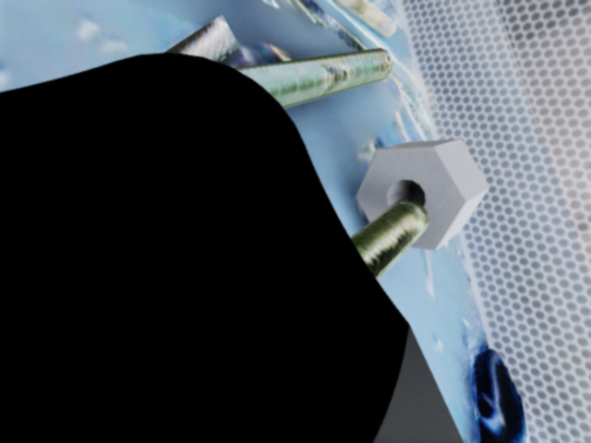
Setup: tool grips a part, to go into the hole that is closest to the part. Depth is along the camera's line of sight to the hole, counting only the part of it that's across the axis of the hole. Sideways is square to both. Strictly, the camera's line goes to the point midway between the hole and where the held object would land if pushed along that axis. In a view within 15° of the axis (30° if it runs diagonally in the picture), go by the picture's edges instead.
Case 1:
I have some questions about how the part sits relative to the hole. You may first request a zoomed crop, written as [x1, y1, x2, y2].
[300, 110, 490, 300]
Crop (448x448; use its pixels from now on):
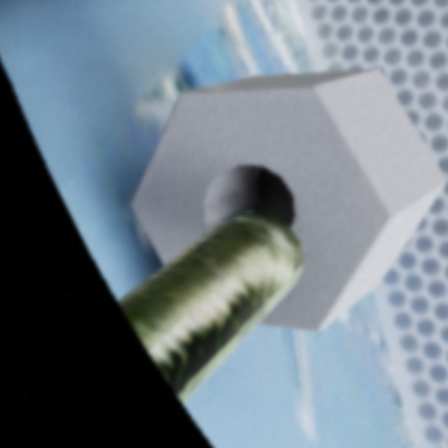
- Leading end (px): (254, 256)
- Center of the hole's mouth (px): (247, 210)
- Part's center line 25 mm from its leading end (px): (217, 290)
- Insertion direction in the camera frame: [0.64, -0.24, 0.73]
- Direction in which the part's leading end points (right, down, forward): [0.58, -0.33, 0.75]
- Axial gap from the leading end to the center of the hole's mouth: 26.9 mm
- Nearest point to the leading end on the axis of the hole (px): (204, 230)
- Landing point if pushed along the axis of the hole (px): (295, 233)
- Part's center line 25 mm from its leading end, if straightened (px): (210, 280)
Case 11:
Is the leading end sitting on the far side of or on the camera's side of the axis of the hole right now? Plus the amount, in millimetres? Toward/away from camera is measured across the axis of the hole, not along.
9.4 mm to the camera's side
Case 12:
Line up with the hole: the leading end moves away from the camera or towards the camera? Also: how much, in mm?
9.4 mm away
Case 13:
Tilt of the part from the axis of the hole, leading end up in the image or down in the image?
Up
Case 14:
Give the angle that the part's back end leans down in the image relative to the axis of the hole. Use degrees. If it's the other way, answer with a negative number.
6
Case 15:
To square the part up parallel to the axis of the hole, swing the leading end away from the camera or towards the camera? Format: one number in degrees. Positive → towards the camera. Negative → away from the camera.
1
